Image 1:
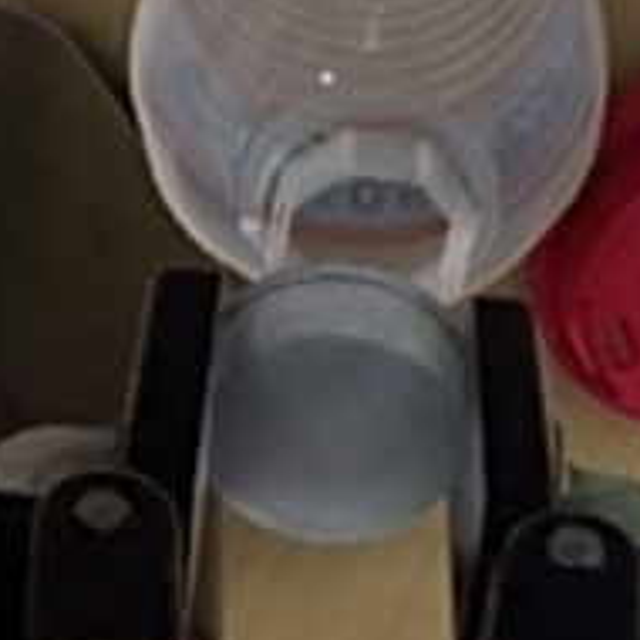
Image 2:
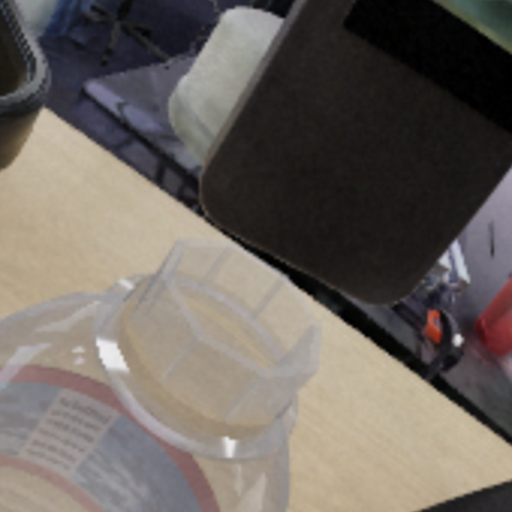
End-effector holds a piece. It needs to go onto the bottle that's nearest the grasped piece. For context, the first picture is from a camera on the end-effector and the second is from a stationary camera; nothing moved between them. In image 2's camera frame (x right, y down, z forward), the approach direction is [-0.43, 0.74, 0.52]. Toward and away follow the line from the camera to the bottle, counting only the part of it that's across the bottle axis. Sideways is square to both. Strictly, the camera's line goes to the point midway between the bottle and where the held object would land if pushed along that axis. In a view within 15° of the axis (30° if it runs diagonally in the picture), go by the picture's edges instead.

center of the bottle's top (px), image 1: [369, 253]
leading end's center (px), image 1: [335, 375]
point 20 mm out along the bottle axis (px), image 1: [369, 351]
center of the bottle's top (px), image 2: [247, 302]
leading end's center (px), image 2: [282, 163]
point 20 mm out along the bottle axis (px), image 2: [344, 176]
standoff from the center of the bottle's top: 16 mm
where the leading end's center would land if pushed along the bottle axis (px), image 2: [209, 266]
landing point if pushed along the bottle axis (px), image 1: [337, 294]
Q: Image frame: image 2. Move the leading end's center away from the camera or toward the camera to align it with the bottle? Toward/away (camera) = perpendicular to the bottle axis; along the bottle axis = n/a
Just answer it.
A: toward
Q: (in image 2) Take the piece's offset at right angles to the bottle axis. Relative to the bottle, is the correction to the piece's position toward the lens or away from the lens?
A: Toward the lens
